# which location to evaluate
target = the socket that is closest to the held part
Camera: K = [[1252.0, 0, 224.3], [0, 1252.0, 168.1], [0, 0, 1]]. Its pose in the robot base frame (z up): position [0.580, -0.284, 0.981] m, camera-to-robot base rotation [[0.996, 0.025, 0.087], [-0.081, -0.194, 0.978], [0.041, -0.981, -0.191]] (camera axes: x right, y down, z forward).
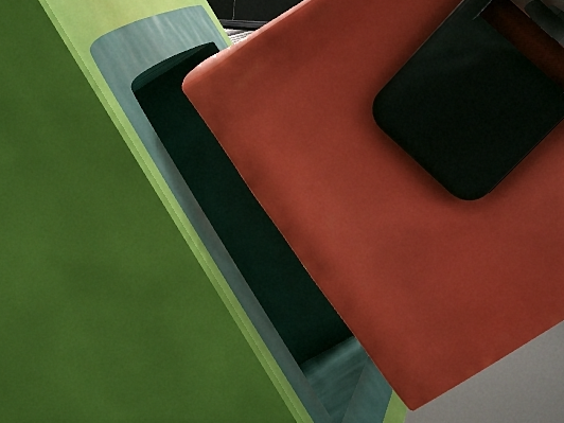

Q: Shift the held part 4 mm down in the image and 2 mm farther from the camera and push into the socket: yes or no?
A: No. That move goes the wrong way. Tilt the held part's back end 4° down in the image and 2° closer to the camera, pivoting on its leading end. Shift the held part 4 mm up in the image and 2 mm farther from the camera. Then push it straight in.
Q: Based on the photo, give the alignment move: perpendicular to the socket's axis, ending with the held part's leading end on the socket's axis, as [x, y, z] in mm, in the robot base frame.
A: [-1.2, 2.6, 2.7]
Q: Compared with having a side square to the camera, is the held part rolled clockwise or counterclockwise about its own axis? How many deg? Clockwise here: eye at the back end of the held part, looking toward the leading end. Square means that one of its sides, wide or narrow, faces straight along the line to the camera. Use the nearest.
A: counterclockwise, 5°
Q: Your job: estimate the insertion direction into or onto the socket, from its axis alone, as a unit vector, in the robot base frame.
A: [-0.78, 0.25, -0.57]
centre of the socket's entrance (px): (268, 210)
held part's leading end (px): (312, 208)
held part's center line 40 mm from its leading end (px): (504, 77)
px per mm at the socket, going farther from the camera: 1.5
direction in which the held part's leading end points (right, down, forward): [-0.79, 0.56, 0.24]
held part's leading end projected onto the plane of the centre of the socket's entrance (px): (275, 229)
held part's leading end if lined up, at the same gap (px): (304, 189)
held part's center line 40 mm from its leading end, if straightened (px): (513, 92)
